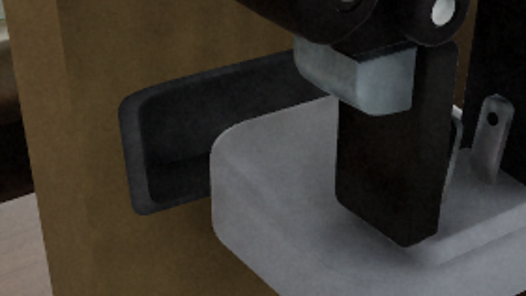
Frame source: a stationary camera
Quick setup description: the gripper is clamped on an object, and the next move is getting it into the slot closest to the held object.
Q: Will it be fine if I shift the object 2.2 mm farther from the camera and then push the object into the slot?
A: No. That move goes the wrong way. Swing the object's tail end 4.2° up in the image and 5.4° closer to the camera, pivoting on its leading end. Move the object 2.2 mm closer to the camera. Then guide it straight in.
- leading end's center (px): (301, 141)
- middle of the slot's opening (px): (270, 117)
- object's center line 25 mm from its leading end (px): (372, 191)
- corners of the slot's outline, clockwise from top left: (136, 92), (383, 33), (381, 136), (148, 207)
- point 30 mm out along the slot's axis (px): (349, 160)
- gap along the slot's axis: 10.8 mm
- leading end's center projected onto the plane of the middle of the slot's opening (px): (274, 126)
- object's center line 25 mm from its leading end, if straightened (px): (369, 180)
